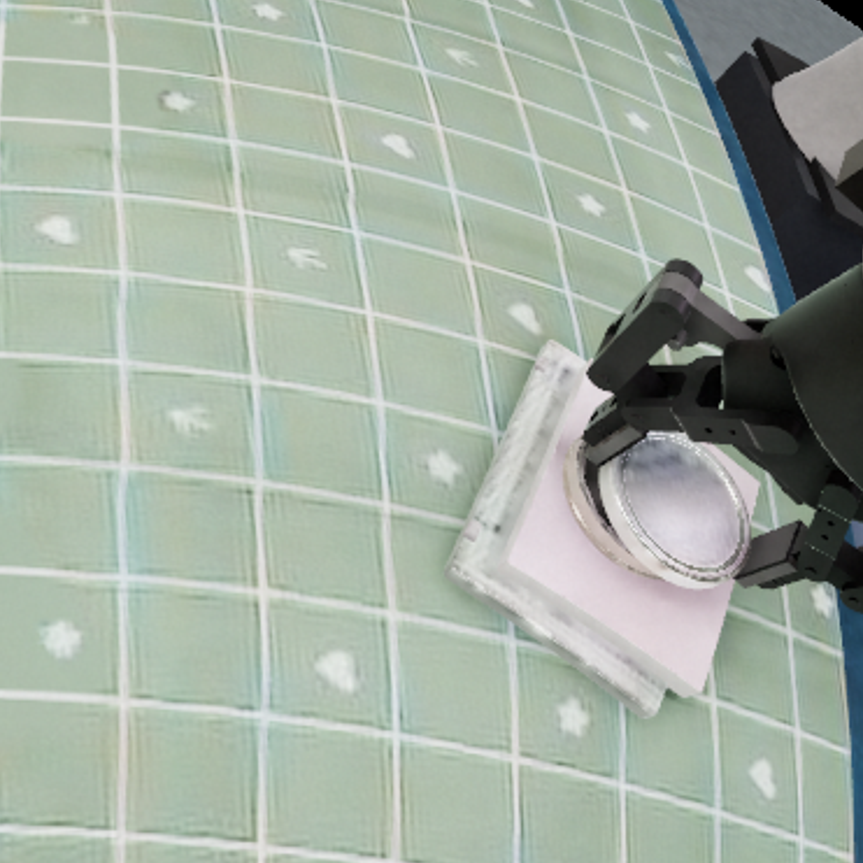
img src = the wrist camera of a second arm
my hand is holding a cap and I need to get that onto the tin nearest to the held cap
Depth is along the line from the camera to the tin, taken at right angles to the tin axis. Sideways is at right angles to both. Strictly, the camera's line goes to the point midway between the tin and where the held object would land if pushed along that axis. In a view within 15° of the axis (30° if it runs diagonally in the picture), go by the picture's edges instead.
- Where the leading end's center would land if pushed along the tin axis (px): [666, 512]

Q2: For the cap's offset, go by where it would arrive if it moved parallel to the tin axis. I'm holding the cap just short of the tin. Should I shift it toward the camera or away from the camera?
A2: I should shift it toward the camera.

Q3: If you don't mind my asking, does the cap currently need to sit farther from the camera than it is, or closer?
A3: closer
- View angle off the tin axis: 45.0 degrees

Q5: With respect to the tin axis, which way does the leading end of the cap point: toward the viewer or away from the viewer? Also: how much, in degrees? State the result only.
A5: Away, 3.8 degrees
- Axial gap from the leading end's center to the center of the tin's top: 4.3 mm
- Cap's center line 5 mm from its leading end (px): [679, 504]
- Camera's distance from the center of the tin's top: 47.4 cm
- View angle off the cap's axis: 41.9 degrees
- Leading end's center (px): [672, 508]
